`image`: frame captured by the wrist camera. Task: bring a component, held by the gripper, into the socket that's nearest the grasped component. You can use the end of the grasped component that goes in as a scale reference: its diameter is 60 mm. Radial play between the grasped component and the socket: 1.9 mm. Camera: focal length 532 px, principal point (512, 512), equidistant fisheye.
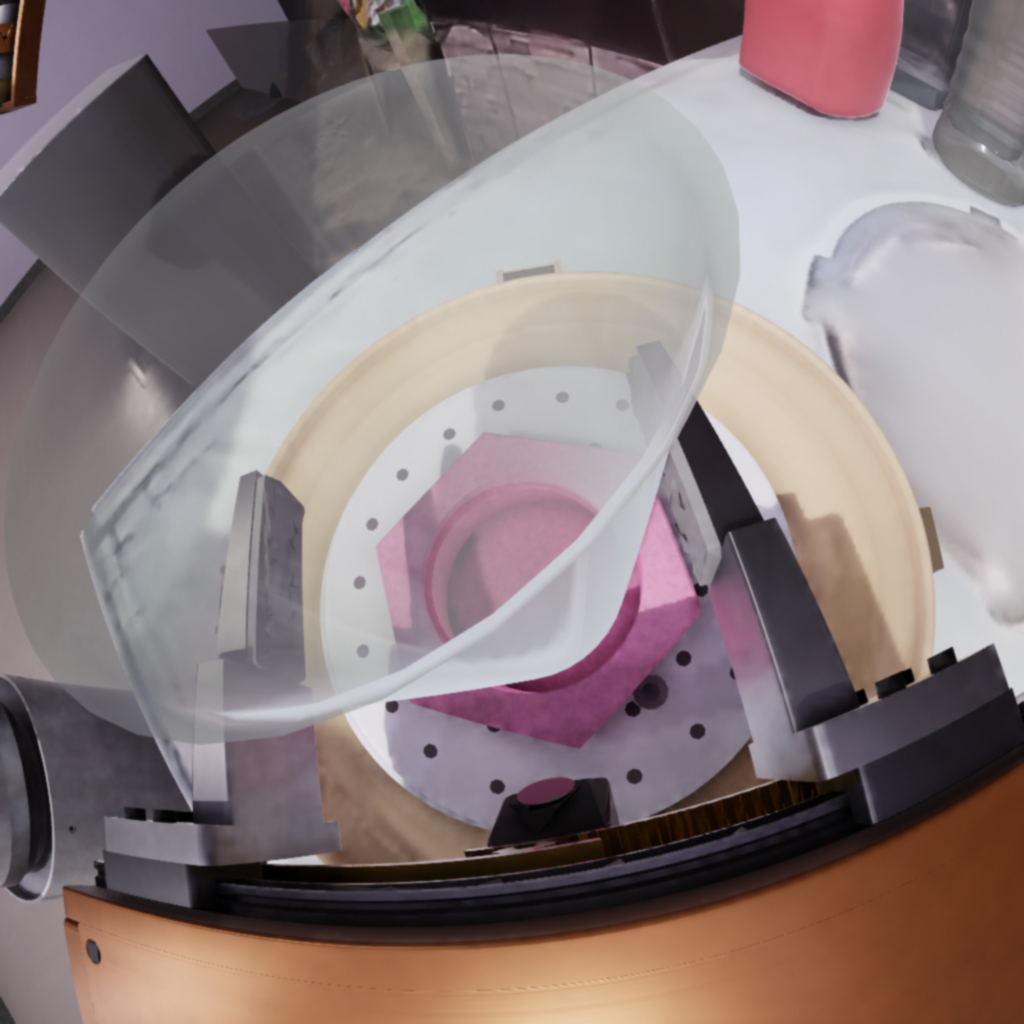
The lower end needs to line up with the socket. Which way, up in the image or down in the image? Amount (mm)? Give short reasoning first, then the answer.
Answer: Lower end at (522, 577), socket at (527, 578)
Gap along the axis ≈ 4.9 mm
Pushed straight in, it lands at (525, 580)
Its miss has a component of 2.7 px down in the image
Scale that way ≈ 3.5 px/mm
Offset = 2.7 / 3.5 = 0.8 mm
So: Up, 0.8 mm

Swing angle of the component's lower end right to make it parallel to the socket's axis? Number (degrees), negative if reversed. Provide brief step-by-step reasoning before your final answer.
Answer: Lower end at (522, 577)
50 mm back along its center line: (464, 509)
If it were straight, that would be at (471, 520)
The difference has a component of 8.2 px left
At about 5.25 px/mm, that's 8.2 / 5.25 = 1.6 mm
Its tail end leans asin(1.6 / 50) = 2° that way, so its lower end points right
So: -2

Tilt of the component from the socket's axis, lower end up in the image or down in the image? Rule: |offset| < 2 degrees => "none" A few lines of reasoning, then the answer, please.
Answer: Lower end at (522, 577)
50 mm back along its center line: (464, 509)
If it were straight, that would be at (471, 520)
The difference has a component of 11.5 px up in the image
At about 5.18 px/mm, that's 11.5 / 5.18 = 2.2 mm
Its tail end leans asin(2.2 / 50) = 3° that way, so its lower end points down in the image
So: Down
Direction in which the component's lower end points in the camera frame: [0.23, 0.36, 0.90]
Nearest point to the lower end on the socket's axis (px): (524, 574)
